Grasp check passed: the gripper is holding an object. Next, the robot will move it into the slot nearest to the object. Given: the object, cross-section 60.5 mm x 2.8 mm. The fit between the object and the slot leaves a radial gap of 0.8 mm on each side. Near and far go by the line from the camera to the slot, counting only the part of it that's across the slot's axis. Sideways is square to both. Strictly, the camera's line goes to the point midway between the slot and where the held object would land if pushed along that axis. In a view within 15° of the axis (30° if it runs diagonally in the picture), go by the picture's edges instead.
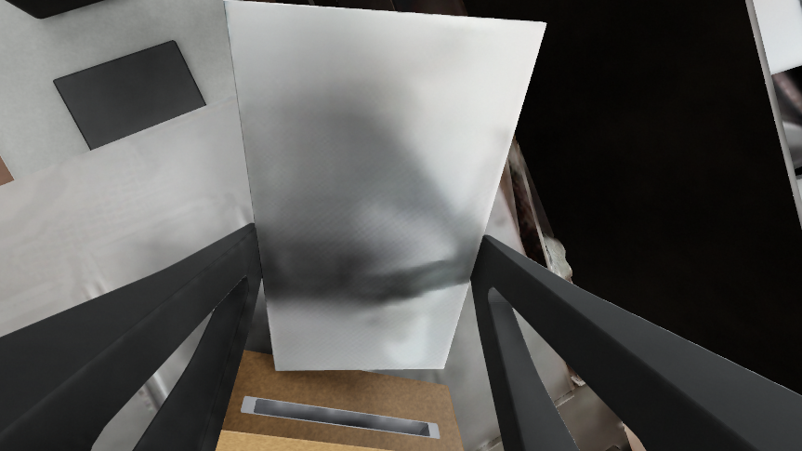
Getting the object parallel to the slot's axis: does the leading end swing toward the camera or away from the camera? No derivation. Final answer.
toward
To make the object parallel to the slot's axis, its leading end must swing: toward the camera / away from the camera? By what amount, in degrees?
toward, 10°
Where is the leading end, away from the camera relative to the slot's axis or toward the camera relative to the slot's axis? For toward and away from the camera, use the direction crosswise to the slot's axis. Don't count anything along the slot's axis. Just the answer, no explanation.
away
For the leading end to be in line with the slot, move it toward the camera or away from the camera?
toward
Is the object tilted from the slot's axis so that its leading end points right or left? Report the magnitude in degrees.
right, 14°
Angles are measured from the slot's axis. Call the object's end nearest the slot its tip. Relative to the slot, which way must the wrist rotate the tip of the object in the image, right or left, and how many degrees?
Left, 14 degrees
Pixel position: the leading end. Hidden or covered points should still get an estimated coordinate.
(361, 366)
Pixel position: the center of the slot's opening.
(347, 418)
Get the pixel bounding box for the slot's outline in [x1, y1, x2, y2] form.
[253, 398, 430, 436]
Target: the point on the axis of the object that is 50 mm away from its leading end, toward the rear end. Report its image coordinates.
(369, 263)
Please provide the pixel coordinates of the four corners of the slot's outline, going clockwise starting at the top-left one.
(256, 398), (427, 423), (430, 436), (253, 412)
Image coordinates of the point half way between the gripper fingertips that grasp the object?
(370, 246)
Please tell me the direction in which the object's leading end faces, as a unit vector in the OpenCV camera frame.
[-0.07, 0.85, 0.52]
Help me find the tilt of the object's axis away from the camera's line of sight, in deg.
32°
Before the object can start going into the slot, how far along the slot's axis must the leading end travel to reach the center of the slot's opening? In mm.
10 mm
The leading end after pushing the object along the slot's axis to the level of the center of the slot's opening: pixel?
(352, 381)
